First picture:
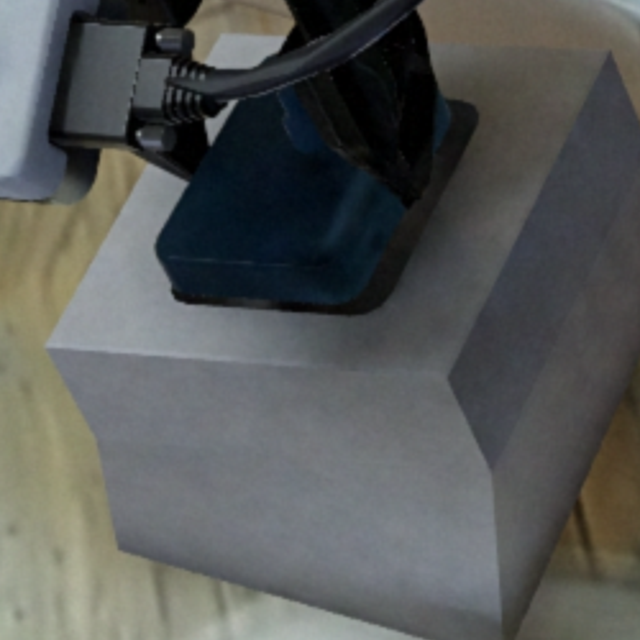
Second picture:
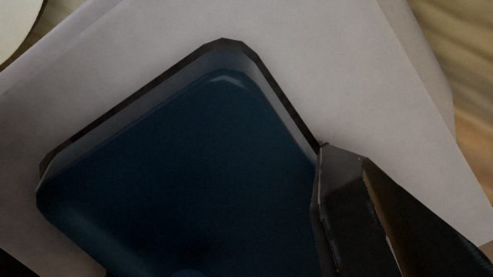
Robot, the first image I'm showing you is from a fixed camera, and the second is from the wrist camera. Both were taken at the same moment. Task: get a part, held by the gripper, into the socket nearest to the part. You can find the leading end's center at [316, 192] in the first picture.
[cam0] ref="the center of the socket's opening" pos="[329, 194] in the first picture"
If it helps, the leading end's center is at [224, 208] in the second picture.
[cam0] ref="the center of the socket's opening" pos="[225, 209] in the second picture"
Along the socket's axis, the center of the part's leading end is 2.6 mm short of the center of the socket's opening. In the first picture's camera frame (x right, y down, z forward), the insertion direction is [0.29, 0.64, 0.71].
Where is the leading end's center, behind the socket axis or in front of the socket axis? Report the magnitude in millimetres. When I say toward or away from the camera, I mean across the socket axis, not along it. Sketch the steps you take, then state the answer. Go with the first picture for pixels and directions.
The first picture: leading end at [316, 192], socket at [329, 194]
The second picture: leading end at [224, 208], socket at [225, 209]
Let g be the gap along the axis, d the offset away from the first picture's camera, and s the offset to the right in the first picture
s ≈ -2.3 mm
In the first picture it looks 1.6 mm out along the axis: 0.77 g + 0.64 d = 1.6
In the second picture it looks -0.1 mm across the axis (right is positive): 0.97 d - 0.23 s = -0.1
Solving: g = 2.6 mm, d = -0.6 mm
Answer: 0.6 mm in front

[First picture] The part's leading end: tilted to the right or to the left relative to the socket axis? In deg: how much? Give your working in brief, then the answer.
Leading end at [316, 192]
20 mm back along its center line: [280, 124]
If it were straight, that would be at [283, 123]
The difference has a component of 2.6 px to the left
At about 4.95 px/mm, that's 2.6 / 4.95 = 0.5 mm
Its back end leans asin(0.5 / 20) = 1° that way, so its leading end points to the right
Answer: 1° right

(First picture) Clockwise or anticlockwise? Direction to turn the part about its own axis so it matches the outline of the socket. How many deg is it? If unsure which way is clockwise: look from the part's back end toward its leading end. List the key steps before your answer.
Across its leading end, its midline runs from [221, 187] to [413, 198]
Matched to the socket, that would run from [220, 188] to [413, 196]
So it's rolled about 1° clockwise
Answer: 1° anticlockwise
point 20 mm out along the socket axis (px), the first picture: [296, 125]
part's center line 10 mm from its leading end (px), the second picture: [225, 241]
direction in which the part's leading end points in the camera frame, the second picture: [-0.05, -0.51, 0.86]
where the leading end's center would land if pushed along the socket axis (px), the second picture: [224, 200]
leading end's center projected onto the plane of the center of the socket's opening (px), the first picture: [320, 201]

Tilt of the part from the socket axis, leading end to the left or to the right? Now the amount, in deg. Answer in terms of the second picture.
0°

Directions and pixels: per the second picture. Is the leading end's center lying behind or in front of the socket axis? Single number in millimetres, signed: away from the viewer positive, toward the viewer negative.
-2.4

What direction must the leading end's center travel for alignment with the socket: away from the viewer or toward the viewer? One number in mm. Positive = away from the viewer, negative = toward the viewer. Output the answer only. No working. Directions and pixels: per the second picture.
2.4
